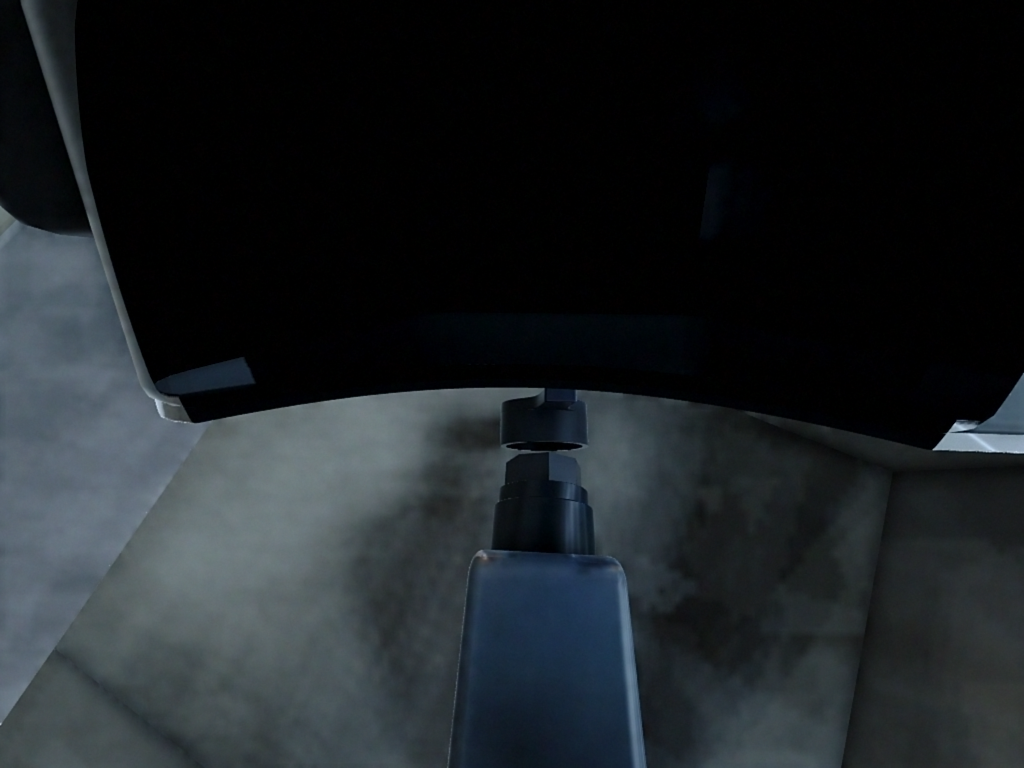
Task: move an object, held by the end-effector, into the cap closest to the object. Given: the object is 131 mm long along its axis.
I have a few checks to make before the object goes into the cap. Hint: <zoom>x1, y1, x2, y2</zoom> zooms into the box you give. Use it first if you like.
<zoom>280, 320, 700, 740</zoom>
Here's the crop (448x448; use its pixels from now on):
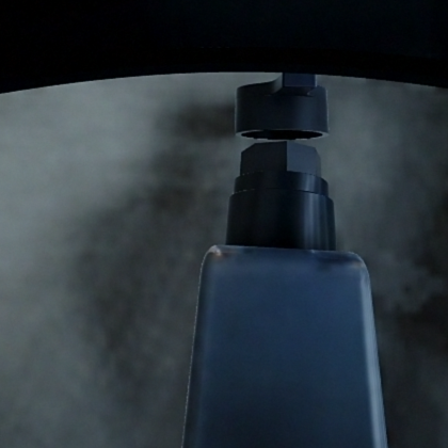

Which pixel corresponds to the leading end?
(280, 155)

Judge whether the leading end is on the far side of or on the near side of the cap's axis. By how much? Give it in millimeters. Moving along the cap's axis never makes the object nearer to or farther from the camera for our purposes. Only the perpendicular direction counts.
Unclear from this view: somewhere between 6.0 mm to the near side and 7.0 mm to the far side. A closer look or another angle would help.

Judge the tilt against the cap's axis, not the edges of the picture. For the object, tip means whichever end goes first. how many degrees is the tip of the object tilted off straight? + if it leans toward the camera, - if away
-15°

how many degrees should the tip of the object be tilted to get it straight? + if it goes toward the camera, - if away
+15°

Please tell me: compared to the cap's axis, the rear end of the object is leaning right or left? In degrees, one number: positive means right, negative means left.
-1

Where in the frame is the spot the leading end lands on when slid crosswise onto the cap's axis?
(281, 155)

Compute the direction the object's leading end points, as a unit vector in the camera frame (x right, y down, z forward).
[0.05, -0.85, 0.53]

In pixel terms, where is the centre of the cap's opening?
(281, 135)

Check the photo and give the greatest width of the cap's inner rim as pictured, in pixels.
82

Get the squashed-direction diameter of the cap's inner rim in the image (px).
9

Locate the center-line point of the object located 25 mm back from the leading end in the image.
(280, 241)

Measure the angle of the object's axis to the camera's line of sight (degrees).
71

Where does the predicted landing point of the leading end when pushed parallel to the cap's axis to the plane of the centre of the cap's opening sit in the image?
(280, 134)
